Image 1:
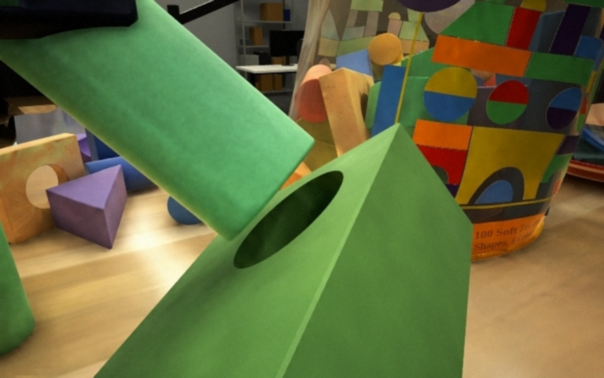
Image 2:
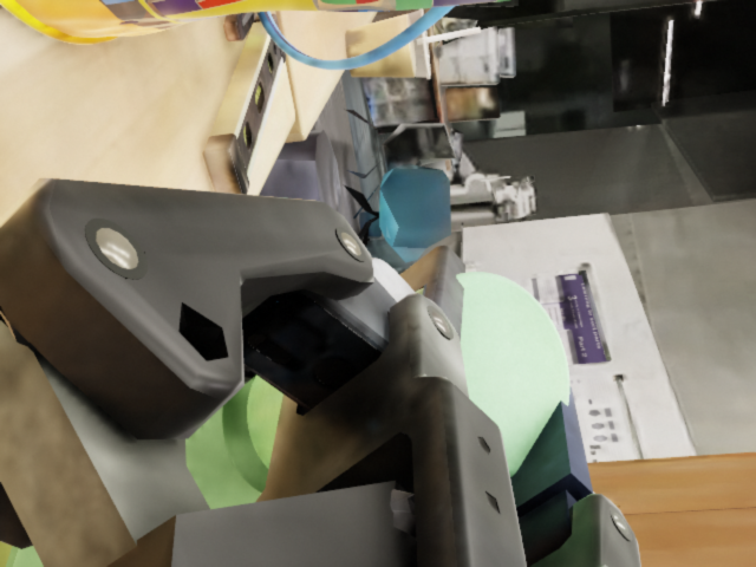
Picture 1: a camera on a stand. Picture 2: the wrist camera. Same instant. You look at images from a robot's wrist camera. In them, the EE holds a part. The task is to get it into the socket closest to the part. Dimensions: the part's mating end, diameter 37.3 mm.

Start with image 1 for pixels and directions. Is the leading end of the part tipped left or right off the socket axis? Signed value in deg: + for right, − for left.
9
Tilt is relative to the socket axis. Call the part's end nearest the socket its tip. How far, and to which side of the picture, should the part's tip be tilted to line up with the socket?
9° to the left
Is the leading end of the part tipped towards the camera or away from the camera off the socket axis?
towards
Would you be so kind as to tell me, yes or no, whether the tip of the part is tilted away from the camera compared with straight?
No
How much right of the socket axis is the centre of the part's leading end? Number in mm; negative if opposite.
2
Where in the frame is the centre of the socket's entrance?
(287, 216)
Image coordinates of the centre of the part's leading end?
(273, 191)
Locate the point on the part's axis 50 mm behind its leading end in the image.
(130, 69)
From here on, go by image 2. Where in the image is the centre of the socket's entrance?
(291, 418)
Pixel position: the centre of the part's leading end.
(315, 414)
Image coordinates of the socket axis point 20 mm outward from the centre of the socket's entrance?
(340, 413)
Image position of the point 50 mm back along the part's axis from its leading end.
(425, 389)
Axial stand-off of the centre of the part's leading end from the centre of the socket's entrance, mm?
8 mm
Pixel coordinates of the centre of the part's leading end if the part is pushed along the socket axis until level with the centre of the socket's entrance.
(296, 415)
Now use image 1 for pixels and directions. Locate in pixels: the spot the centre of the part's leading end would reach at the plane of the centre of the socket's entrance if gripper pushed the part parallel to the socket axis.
(291, 212)
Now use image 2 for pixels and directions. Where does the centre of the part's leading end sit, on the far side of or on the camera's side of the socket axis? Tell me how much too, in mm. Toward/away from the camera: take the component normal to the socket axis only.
far side, 2 mm
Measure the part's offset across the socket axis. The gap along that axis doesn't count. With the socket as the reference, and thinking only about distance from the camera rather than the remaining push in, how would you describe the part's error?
Further from the camera than the target
